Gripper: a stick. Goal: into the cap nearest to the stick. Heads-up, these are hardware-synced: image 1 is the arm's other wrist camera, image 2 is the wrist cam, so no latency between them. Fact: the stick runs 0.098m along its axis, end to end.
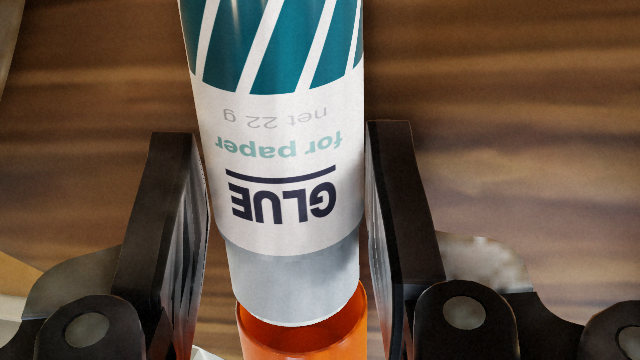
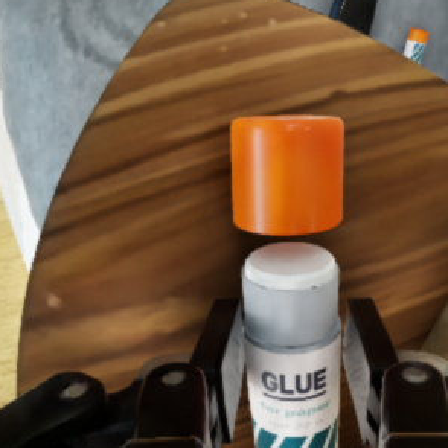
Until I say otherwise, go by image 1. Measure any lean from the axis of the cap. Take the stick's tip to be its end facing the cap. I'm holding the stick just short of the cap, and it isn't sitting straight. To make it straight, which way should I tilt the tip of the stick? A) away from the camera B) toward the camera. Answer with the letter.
A
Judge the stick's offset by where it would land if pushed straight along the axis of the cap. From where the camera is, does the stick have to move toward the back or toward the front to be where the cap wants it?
back
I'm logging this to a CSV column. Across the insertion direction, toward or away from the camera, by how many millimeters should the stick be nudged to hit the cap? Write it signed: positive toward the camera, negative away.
-3.7
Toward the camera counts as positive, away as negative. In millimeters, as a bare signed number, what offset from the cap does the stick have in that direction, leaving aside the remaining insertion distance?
3.7
